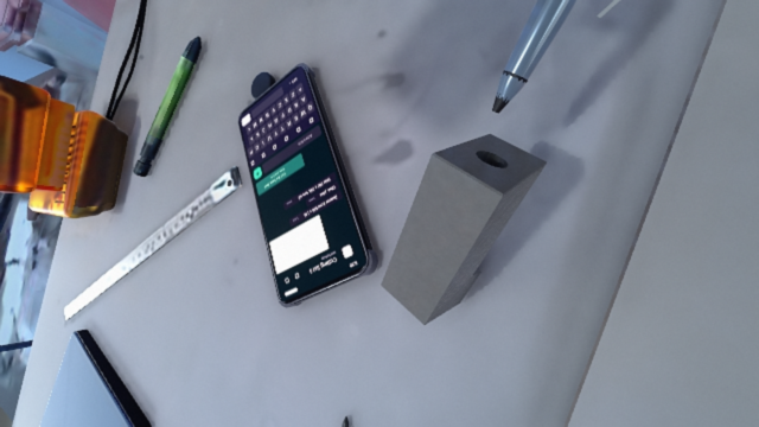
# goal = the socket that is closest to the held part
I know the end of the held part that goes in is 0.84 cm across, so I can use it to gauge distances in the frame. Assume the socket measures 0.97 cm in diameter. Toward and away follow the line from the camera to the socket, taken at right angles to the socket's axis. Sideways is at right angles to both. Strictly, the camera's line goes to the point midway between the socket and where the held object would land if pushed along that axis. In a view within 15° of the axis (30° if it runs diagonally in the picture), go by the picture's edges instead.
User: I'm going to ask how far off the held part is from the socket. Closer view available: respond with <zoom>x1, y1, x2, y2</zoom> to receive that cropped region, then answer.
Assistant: <zoom>370, 0, 590, 220</zoom>
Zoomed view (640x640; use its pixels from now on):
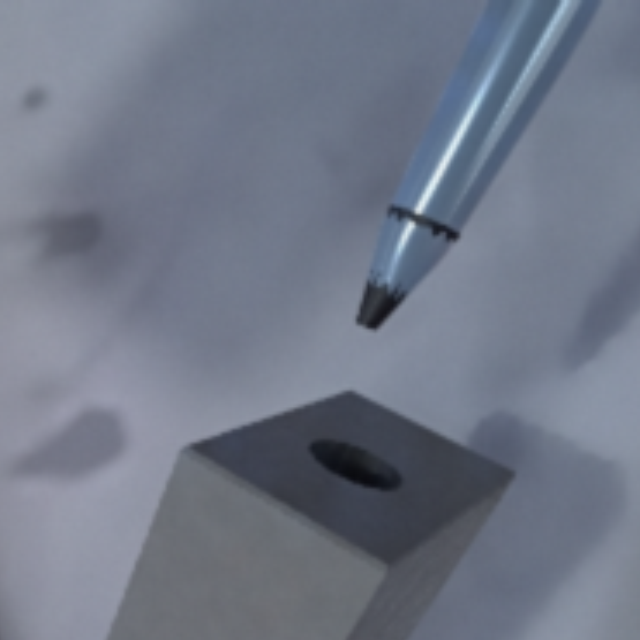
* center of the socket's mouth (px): (355, 464)
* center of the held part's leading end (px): (365, 326)
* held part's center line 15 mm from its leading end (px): (452, 169)
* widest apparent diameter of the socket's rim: 100 px
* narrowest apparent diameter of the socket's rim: 34 px
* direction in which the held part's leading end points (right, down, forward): [-0.36, 0.82, 0.45]
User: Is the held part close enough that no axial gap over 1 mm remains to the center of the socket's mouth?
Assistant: no
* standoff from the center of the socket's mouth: 11 mm
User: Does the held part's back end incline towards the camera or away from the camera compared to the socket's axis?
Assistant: away
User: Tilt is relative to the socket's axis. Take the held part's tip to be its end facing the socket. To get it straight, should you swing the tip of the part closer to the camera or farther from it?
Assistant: farther
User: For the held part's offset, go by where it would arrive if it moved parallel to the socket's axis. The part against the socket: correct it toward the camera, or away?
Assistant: toward the camera
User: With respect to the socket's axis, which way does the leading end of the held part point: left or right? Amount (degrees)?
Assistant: 3° left
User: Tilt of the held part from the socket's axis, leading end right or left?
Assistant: left
